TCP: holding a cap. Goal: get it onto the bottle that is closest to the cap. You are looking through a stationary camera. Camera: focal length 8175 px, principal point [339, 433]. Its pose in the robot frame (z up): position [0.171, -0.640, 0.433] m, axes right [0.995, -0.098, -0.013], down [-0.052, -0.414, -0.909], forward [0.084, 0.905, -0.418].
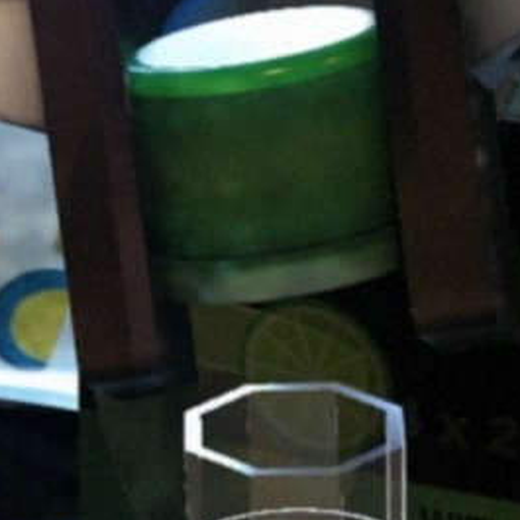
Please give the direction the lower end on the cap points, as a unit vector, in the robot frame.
[0.13, -0.19, -0.97]

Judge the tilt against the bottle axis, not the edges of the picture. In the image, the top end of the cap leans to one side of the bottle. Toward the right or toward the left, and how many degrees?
Toward the left, 9°

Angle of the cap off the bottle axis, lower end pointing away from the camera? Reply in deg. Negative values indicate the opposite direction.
-10

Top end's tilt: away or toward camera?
away

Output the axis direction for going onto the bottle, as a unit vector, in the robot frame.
[0.00, 0.00, -1.00]

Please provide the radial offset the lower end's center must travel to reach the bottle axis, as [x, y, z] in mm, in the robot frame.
[-0.2, 0.0, 0.0]
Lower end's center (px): [293, 264]
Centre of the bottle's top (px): [293, 428]
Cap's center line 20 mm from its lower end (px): [255, 44]
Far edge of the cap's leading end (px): [296, 231]
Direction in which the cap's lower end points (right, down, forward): [0.16, 0.96, 0.24]
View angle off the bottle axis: 65°
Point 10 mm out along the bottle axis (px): [292, 325]
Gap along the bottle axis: 15.8 mm
